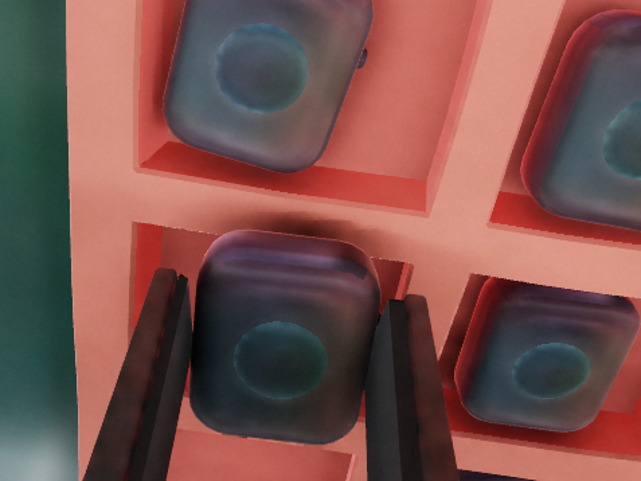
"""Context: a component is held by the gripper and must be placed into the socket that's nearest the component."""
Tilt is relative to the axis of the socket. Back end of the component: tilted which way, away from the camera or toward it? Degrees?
Toward the camera, 6°

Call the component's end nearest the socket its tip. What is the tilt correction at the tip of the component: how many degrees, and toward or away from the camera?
6° toward the camera

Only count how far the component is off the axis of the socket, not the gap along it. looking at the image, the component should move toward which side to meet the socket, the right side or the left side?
the left side

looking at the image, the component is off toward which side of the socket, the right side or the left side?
the right side

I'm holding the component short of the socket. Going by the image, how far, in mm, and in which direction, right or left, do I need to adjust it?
5.1 mm, left

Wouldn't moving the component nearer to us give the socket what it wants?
No

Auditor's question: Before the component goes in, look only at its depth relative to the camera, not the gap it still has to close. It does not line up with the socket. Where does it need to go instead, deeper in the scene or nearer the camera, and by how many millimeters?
Deeper in the scene, 13.0 mm

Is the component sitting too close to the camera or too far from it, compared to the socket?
Too close
